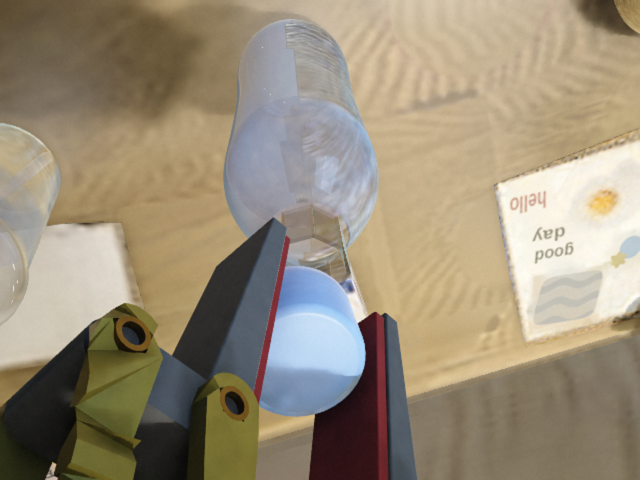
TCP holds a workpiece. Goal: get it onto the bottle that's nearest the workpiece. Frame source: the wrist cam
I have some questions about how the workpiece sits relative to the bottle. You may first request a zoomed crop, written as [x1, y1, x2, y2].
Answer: [120, 180, 380, 440]
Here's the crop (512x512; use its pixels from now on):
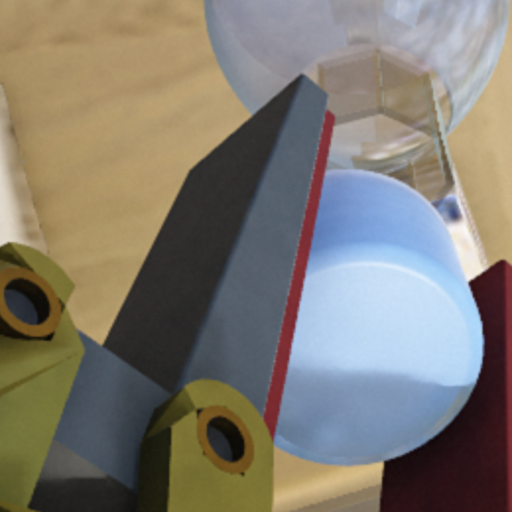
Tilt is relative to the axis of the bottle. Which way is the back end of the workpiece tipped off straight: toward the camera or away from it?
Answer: The back end is tipped toward the camera.
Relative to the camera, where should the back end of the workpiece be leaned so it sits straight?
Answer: Away from the camera
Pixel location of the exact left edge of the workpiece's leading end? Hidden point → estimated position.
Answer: (220, 287)
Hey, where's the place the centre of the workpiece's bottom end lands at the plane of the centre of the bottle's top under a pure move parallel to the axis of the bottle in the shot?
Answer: (334, 151)
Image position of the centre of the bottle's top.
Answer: (371, 177)
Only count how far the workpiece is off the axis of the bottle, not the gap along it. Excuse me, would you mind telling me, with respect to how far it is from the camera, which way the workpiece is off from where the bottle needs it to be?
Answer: Too near the camera
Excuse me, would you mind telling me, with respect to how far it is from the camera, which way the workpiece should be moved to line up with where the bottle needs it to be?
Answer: Farther from the camera
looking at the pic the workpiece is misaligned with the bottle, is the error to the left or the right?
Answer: to the left
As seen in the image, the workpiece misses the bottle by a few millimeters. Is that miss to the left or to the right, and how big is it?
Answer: To the left, 5.6 mm
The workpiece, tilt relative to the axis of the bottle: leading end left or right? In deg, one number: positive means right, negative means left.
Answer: -5
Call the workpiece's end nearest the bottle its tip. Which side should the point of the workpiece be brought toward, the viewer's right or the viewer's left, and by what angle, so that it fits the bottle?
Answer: The viewer's right, 5°
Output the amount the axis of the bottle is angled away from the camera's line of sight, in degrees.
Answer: 35
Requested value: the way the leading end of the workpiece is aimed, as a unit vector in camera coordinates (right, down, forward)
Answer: [-0.14, -0.36, 0.92]
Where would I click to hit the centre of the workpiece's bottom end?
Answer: (339, 274)
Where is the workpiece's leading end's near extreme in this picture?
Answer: (330, 166)
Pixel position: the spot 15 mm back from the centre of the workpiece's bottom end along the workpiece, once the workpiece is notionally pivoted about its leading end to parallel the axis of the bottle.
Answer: (342, 350)
